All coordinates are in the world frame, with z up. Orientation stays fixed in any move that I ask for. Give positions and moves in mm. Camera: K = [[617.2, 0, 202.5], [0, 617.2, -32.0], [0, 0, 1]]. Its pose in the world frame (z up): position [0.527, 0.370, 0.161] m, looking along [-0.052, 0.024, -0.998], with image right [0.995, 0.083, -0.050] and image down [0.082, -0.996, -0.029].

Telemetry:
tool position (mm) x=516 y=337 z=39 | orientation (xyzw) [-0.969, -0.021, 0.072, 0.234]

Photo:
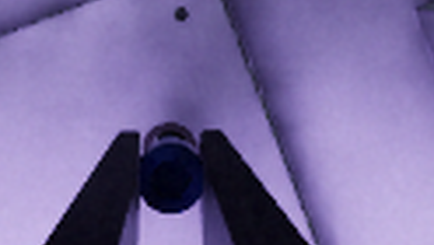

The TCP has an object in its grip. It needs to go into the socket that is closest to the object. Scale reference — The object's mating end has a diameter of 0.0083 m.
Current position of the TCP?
x=516 y=337 z=39
